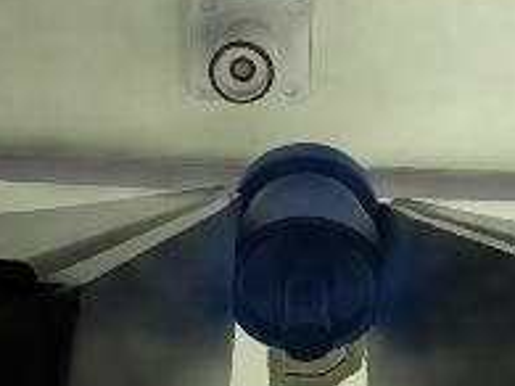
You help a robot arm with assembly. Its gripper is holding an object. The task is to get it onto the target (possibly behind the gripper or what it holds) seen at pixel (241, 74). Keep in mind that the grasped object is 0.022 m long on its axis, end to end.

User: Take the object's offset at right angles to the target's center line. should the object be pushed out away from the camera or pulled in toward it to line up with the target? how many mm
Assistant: pulled in toward the camera, 6 mm

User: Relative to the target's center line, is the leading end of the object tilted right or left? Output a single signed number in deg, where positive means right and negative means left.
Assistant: 0

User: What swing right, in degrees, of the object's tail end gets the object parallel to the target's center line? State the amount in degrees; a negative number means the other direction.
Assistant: 0
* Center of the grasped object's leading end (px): x=304, y=209
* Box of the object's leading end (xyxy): [231, 140, 378, 272]
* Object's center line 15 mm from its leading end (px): x=306, y=289
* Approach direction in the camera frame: [-0.06, -0.35, 0.94]
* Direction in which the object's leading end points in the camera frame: [-0.06, -0.35, 0.94]
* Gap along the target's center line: 24 mm
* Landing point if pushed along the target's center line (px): x=304, y=126
